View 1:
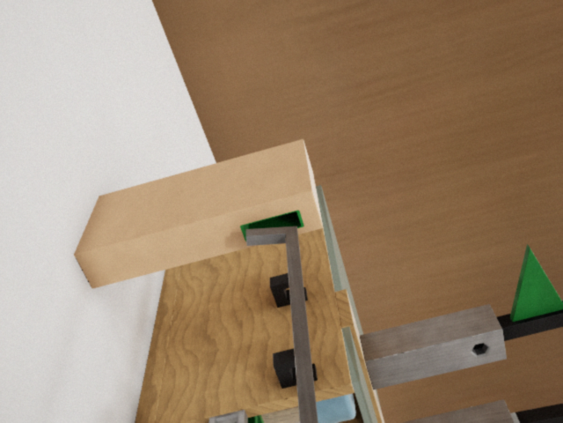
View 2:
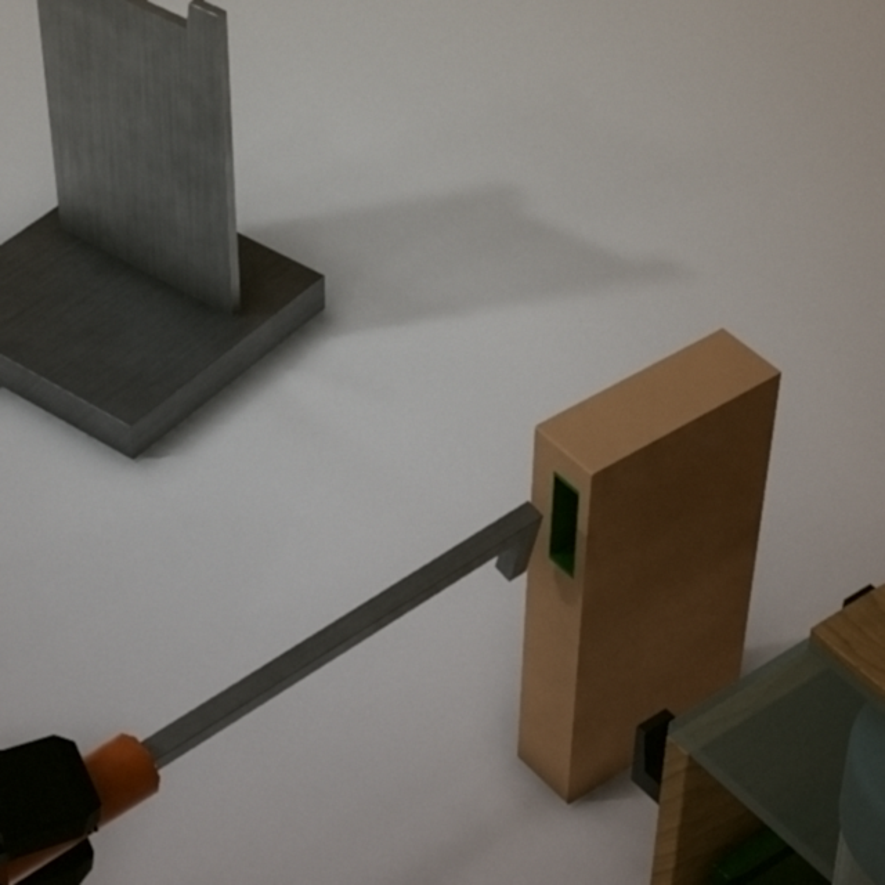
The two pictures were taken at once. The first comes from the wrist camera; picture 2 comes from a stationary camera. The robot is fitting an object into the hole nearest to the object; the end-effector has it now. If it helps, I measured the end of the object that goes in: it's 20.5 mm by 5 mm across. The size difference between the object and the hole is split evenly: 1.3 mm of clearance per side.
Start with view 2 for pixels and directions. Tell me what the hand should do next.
Swing the object's tail end 3 degrees up in the image, pivoting on its leading end. Turn it 13 degrees counterclockwise, as seen from its tail end. Shift the object 1.7 mm down in the image and 1.0 mm toward the camera. Then push it straight in.
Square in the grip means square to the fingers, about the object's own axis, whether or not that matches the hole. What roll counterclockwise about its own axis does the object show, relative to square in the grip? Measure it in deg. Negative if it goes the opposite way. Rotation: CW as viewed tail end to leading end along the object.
+1
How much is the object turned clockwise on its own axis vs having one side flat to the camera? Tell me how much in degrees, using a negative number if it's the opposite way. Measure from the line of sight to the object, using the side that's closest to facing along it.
-23
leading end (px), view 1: (271, 232)
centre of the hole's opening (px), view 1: (272, 226)
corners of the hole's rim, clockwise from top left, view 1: (242, 225), (296, 211), (301, 226), (248, 240)
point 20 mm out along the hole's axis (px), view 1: (273, 252)
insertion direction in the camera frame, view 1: [-0.04, -0.49, 0.87]
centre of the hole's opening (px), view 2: (563, 525)
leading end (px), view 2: (527, 536)
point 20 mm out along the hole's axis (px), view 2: (489, 566)
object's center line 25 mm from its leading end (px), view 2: (437, 593)
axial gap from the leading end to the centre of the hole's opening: 8.2 mm
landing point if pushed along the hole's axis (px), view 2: (557, 519)
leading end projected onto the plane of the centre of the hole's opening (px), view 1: (271, 222)
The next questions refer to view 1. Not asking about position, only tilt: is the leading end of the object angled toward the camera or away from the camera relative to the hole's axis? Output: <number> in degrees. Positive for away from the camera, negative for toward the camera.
-3
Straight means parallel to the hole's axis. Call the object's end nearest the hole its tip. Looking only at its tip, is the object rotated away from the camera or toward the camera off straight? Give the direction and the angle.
Toward the camera, 3°
